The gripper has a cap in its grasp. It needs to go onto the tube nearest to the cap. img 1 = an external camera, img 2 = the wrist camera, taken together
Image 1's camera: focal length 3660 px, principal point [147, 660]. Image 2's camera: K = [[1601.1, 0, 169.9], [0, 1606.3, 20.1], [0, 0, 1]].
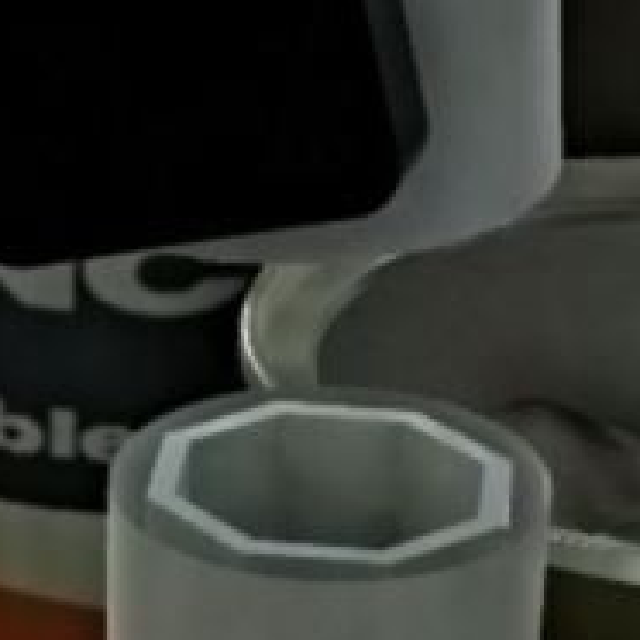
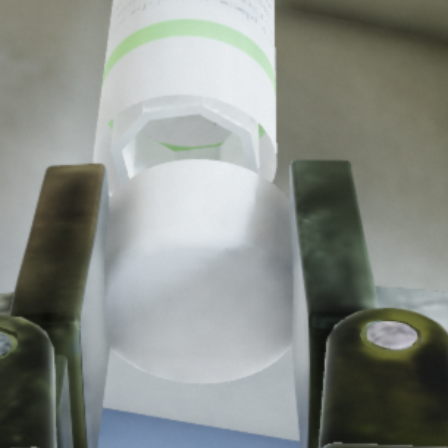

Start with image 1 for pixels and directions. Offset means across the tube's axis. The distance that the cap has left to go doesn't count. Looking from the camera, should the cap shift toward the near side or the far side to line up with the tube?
Near side
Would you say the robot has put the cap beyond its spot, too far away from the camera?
Yes
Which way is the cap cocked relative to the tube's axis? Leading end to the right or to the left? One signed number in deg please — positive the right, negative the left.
5
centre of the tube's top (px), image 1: [330, 478]
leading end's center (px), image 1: [323, 176]
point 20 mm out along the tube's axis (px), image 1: [349, 106]
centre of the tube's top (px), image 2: [184, 162]
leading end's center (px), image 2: [200, 236]
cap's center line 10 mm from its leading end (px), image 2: [198, 291]
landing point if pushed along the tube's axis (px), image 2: [202, 152]
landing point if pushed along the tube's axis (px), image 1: [310, 455]
